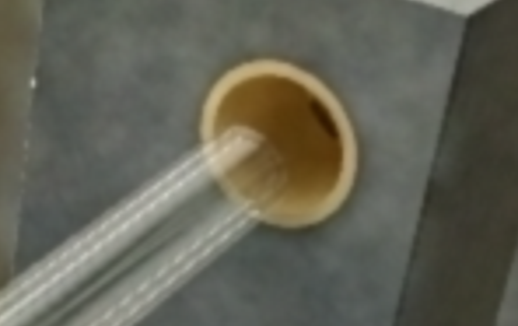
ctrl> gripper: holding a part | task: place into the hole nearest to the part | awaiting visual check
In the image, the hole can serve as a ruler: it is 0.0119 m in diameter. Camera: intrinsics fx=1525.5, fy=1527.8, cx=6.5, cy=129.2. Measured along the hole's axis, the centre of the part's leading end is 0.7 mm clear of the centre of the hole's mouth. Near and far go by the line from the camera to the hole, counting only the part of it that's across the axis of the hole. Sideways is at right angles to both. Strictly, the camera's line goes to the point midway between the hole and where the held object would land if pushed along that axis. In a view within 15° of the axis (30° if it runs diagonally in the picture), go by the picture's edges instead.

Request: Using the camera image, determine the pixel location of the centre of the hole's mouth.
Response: x=276, y=144
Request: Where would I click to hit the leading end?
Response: x=248, y=168
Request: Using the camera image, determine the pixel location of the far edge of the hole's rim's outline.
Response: x=225, y=175
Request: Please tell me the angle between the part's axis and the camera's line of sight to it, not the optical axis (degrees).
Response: 43 degrees
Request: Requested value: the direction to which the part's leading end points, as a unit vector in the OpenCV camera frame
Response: [0.65, -0.40, 0.65]
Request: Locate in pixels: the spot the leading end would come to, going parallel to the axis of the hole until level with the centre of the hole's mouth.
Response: x=252, y=165
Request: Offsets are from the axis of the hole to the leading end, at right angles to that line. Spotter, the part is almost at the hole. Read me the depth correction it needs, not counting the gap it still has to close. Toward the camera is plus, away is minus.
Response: +3.1 mm
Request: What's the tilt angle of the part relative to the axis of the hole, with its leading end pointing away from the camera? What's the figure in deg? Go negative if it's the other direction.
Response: -8
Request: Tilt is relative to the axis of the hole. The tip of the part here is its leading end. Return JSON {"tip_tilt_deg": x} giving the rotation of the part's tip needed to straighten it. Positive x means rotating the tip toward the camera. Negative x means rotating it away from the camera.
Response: {"tip_tilt_deg": -8}
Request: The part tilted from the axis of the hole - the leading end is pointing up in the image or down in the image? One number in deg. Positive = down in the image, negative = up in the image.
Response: -4
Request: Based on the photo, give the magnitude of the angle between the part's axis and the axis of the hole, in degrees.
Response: 9 degrees
